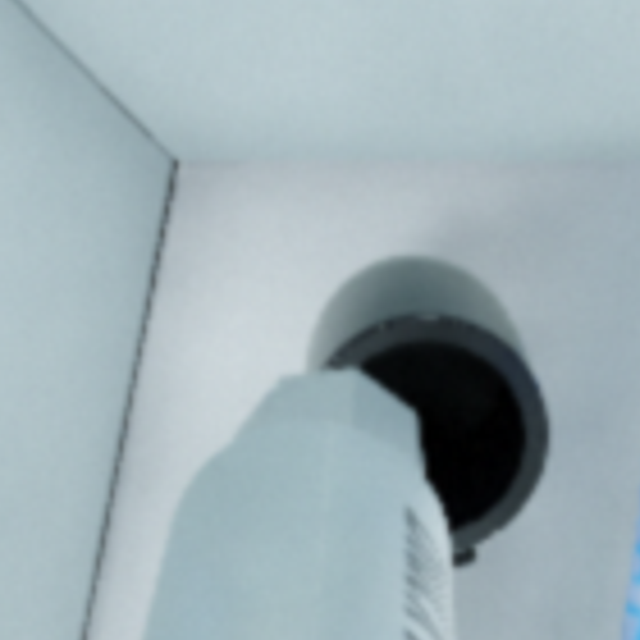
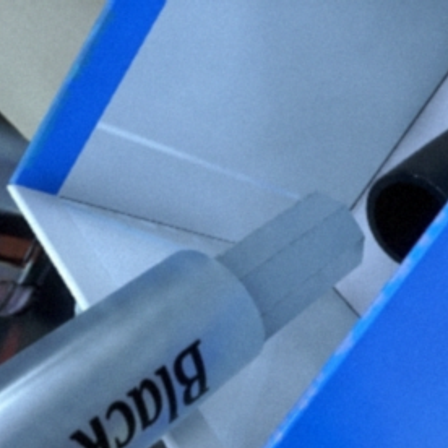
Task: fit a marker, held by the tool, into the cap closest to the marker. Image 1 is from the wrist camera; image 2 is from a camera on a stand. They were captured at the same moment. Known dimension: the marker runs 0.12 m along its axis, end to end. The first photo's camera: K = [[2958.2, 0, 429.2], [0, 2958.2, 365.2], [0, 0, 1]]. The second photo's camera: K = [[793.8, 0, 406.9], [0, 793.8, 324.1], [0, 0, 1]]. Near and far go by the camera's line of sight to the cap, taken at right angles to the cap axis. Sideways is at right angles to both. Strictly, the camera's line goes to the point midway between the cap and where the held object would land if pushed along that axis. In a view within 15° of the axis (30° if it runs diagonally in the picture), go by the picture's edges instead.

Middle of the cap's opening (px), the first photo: x=425, y=438
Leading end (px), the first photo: x=330, y=460
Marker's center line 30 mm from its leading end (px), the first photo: x=317, y=578
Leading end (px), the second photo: x=329, y=232
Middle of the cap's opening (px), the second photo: x=412, y=224
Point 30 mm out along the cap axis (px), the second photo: x=323, y=300
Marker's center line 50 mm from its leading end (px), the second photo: x=115, y=391
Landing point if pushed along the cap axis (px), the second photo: x=379, y=194
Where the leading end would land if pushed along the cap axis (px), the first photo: x=329, y=412

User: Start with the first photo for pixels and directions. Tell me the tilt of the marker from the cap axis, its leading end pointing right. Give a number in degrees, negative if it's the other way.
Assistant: 2

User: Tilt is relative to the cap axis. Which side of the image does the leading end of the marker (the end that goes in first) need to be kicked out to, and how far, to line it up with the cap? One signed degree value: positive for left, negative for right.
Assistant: 2°

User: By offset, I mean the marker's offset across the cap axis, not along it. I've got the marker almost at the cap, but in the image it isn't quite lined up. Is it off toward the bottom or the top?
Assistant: top

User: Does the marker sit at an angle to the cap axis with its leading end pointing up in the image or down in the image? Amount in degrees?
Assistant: Up, 2 deg

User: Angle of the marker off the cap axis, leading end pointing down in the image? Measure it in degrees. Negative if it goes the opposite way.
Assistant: -2

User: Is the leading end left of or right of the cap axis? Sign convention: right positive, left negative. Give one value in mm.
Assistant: -8

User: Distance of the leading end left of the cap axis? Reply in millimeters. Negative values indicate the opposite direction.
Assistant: 8

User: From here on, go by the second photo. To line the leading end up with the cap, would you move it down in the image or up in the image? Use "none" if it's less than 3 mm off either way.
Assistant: Down
